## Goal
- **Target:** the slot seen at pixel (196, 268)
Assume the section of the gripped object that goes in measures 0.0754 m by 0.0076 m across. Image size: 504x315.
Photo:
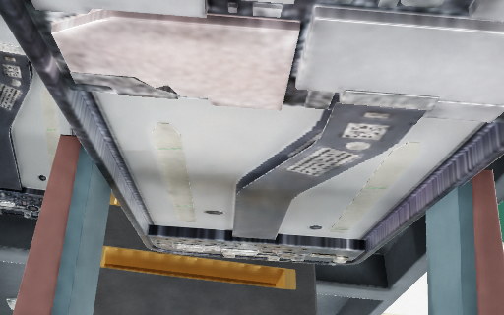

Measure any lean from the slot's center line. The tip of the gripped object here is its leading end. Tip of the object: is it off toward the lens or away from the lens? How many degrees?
Away from the lens, 18°
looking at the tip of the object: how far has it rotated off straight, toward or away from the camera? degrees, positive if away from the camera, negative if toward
+18°
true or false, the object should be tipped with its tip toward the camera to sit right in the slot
true
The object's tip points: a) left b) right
b
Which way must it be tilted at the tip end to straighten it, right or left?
left
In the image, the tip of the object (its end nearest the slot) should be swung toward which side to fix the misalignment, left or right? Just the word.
left
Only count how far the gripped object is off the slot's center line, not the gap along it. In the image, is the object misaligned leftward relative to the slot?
No
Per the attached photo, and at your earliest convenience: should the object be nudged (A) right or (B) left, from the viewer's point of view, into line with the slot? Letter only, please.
B
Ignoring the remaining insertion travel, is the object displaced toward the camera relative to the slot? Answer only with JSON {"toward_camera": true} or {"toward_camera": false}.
{"toward_camera": true}
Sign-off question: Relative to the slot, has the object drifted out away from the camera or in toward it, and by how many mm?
In toward the camera, 2 mm
